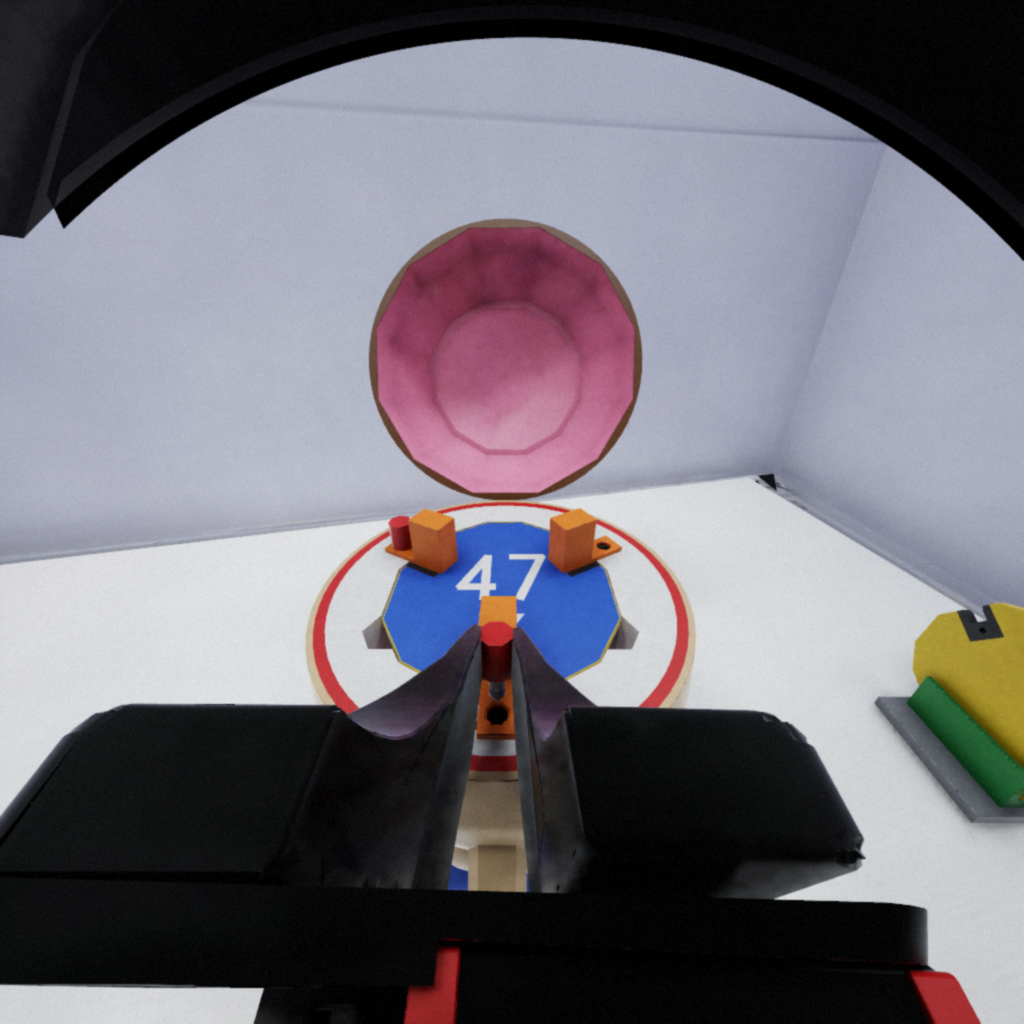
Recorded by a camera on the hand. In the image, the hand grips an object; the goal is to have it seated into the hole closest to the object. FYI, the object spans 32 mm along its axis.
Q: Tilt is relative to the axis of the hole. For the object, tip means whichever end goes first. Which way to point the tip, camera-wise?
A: Away from the camera.
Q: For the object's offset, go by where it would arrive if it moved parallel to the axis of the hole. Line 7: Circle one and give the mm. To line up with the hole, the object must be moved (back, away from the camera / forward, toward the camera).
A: Forward, toward the camera, 4.5 mm
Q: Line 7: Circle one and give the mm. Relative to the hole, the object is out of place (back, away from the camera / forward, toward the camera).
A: Back, away from the camera, 4.5 mm
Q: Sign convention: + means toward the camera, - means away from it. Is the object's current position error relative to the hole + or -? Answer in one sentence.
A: The error is -.
